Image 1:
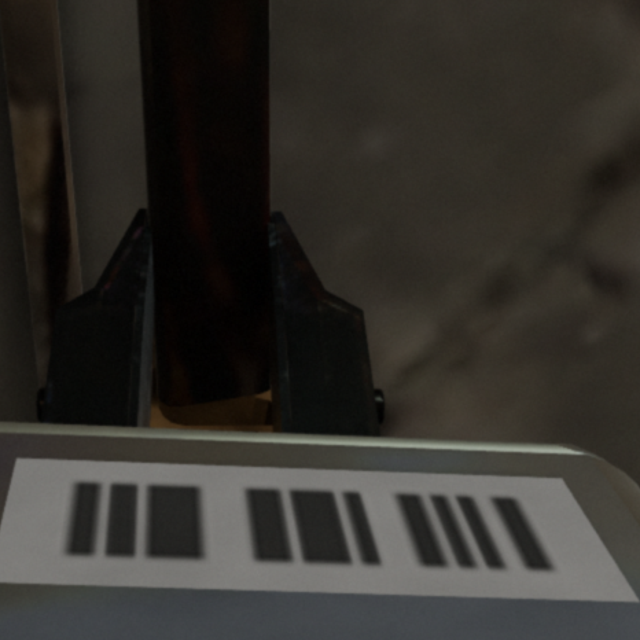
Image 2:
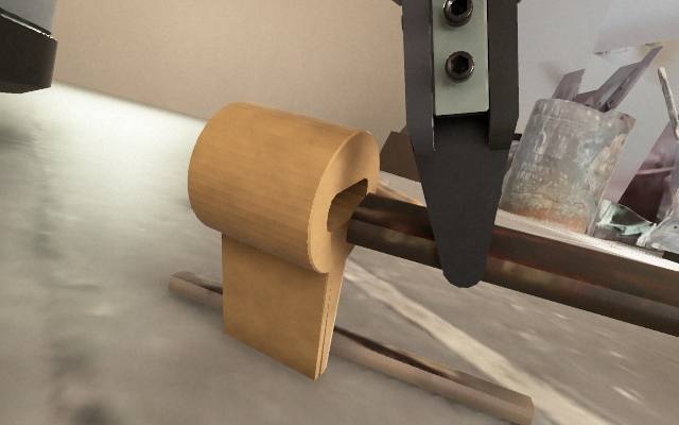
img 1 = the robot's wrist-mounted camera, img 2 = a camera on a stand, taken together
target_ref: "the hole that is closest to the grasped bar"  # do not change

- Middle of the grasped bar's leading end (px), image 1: (214, 390)
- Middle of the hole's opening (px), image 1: (221, 411)
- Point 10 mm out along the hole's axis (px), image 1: (230, 359)
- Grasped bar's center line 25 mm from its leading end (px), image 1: (211, 256)
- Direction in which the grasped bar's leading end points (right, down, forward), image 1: [0.02, 0.88, 0.47]
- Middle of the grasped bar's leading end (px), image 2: (358, 215)
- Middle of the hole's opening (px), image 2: (348, 204)
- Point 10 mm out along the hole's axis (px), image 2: (385, 216)
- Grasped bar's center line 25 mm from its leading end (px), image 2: (458, 242)
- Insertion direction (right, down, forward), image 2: [-0.88, -0.30, 0.38]
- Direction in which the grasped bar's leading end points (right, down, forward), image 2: [-0.94, -0.25, 0.22]
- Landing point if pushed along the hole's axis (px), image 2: (349, 212)
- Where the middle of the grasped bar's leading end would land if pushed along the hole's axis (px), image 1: (212, 403)
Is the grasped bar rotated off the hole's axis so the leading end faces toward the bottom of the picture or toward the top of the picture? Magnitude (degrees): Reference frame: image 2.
3 deg down
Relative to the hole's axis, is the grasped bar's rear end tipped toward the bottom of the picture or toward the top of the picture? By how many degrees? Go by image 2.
3 deg up
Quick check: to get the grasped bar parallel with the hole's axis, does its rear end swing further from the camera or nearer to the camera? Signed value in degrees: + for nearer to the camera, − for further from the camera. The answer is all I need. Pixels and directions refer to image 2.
10
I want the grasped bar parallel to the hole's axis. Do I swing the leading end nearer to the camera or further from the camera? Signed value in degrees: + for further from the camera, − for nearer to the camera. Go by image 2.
10
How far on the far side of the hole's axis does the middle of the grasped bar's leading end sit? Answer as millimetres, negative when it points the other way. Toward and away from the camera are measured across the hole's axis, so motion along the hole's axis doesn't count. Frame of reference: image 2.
2.0
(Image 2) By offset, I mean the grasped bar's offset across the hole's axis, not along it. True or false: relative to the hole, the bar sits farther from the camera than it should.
True
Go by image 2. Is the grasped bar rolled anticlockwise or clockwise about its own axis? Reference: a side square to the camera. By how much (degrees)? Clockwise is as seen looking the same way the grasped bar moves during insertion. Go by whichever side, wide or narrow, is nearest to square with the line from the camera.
26 deg anticlockwise
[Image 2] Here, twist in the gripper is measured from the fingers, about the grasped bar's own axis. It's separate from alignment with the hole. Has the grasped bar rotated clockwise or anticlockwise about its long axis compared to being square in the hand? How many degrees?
17 deg anticlockwise
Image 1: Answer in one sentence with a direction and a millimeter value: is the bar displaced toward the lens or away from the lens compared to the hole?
It is displaced 2.2 mm away from the lens.
